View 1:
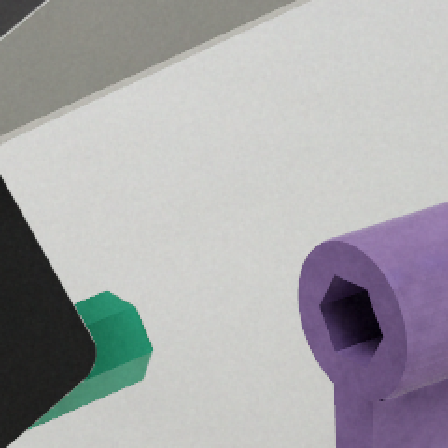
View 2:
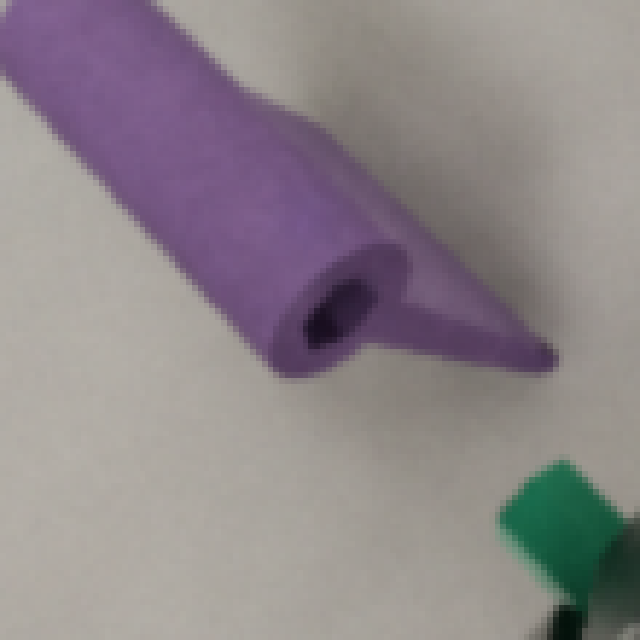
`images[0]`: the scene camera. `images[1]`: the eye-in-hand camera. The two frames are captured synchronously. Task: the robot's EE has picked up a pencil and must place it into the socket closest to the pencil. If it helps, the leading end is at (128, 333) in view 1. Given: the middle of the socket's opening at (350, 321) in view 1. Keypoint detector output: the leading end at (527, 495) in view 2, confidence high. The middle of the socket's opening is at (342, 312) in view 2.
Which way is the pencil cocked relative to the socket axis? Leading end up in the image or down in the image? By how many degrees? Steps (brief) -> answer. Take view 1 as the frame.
Leading end at (128, 333)
10 mm back along its center line: (32, 374)
If it were straight, that would be at (33, 364)
The difference has a component of 9.1 px down in the image
At about 11.79 px/mm, that's 9.1 / 11.79 = 0.8 mm
Its rear end leans asin(0.8 / 10) = 5° that way, so its leading end points up in the image
Final answer: 5° up

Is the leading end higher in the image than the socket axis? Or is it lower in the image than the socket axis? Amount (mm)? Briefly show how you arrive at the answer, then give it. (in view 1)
Leading end at (128, 333), socket at (350, 321)
Gap along the axis ≈ 27.2 mm
Pushed straight in, it lands at (369, 255)
Its miss has a component of 56.6 px up in the image
Scale that way ≈ 10.8 px/mm
Offset = 56.6 / 10.8 = 5.2 mm
Final answer: 5.2 mm higher

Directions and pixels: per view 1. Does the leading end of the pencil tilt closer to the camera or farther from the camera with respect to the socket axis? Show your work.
If it were straight, the pencil would be seen about 59° from end-on
It's seen about 63° from end-on
Its rear end leans 63 - 59 = 4° farther from the camera, so its leading end points closer to the camera
Final answer: closer

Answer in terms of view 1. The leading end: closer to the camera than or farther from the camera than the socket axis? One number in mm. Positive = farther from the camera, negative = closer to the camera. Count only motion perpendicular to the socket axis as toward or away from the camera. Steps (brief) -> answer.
View 1: leading end at (128, 333), socket at (350, 321)
View 2: leading end at (527, 495), socket at (342, 312)
Let g be the gap along the axis, d the offset away from view 1's camera, and s the offset downward in view 1
s ≈ -5.2 mm
In view 1 it looks 18.4 mm out along the axis: 0.81 g + 0.59 d + 0.01 s = 18.4
In view 2 it looks 0.5 mm across the axis (right is positive): -0.7 d + 0.72 s = 0.5
Solving: g = 27.2 mm, d = -6.1 mm
Final answer: -6.1
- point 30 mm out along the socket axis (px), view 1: (88, 410)
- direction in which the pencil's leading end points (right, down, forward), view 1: [0.85, -0.32, 0.41]
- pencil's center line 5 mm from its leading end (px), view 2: (572, 540)
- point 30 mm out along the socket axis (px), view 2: (567, 546)
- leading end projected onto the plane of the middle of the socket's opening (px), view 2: (315, 275)

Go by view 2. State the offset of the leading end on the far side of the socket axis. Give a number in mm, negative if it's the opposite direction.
-8.0

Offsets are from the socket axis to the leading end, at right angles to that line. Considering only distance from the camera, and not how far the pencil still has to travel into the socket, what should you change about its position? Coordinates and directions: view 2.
Move it farther from the camera
